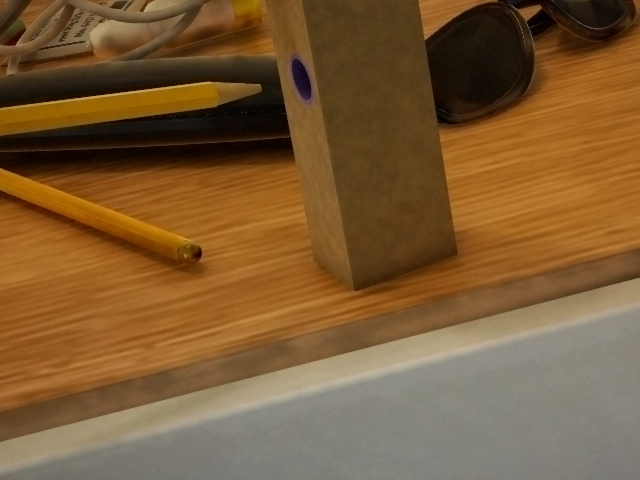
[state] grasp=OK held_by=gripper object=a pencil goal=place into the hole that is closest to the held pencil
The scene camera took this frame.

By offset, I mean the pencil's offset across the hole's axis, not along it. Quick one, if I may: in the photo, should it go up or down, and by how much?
Down, 1.2 mm
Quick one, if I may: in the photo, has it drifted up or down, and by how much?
Up, 1.2 mm
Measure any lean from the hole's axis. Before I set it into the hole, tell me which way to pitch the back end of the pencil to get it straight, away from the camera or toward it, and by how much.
Away from the camera by 7.5°
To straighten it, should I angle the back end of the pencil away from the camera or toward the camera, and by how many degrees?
Away from the camera, 7.5 degrees
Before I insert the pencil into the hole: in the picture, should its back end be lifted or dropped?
Dropped
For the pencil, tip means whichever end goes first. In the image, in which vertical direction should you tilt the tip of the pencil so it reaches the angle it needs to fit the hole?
Up
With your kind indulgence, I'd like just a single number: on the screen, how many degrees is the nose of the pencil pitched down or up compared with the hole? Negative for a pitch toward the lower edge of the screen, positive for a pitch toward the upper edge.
-9.4°
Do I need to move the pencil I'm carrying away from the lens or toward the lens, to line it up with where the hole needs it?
I need to move it away from the lens.
